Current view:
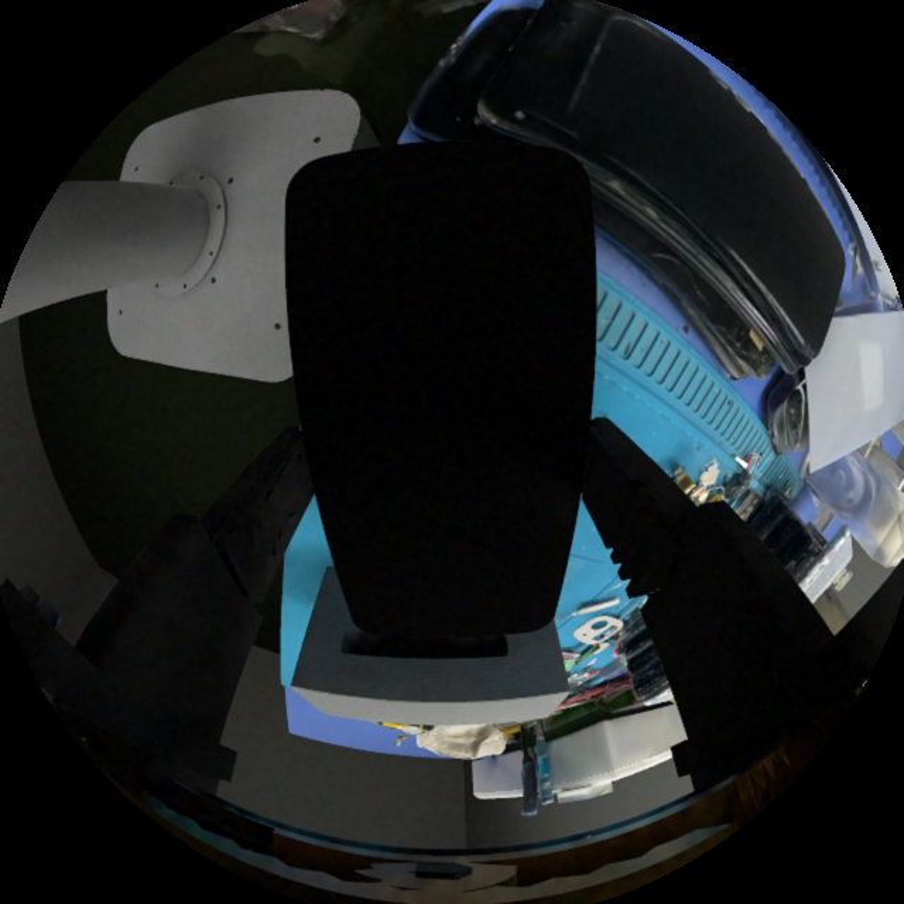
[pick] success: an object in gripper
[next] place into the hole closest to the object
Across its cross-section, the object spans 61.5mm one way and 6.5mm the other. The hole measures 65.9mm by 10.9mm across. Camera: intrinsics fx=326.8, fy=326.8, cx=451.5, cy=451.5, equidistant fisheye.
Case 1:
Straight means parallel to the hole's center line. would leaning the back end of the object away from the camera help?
no
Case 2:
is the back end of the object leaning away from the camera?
yes
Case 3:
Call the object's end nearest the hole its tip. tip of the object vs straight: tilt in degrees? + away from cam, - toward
-8.6°
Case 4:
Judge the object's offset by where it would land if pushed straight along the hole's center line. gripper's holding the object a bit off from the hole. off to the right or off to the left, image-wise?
to the right
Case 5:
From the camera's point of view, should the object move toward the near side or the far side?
Toward the far side.
